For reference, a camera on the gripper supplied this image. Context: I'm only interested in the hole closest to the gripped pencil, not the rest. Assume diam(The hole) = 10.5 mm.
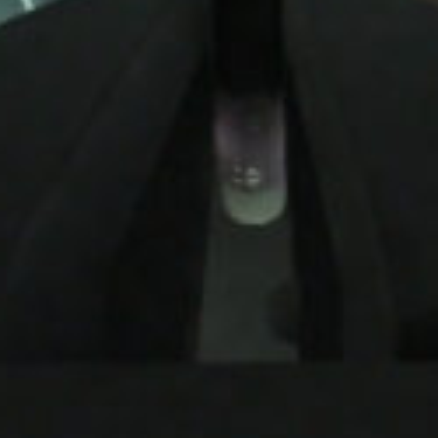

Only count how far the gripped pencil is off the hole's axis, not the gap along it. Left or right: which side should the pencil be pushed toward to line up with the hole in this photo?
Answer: right
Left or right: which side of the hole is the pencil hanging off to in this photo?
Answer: left
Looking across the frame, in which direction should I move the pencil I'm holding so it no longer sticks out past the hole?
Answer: To the right.
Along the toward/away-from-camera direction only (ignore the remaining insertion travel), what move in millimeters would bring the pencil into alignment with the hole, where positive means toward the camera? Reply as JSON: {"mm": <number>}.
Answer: {"mm": -2.1}
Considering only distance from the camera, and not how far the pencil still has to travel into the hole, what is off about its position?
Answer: It is too close to the camera
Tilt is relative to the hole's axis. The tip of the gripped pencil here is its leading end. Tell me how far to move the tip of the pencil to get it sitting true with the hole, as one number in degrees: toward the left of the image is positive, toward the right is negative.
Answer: -11.4°
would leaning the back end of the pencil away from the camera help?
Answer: yes
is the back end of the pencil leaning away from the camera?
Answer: no
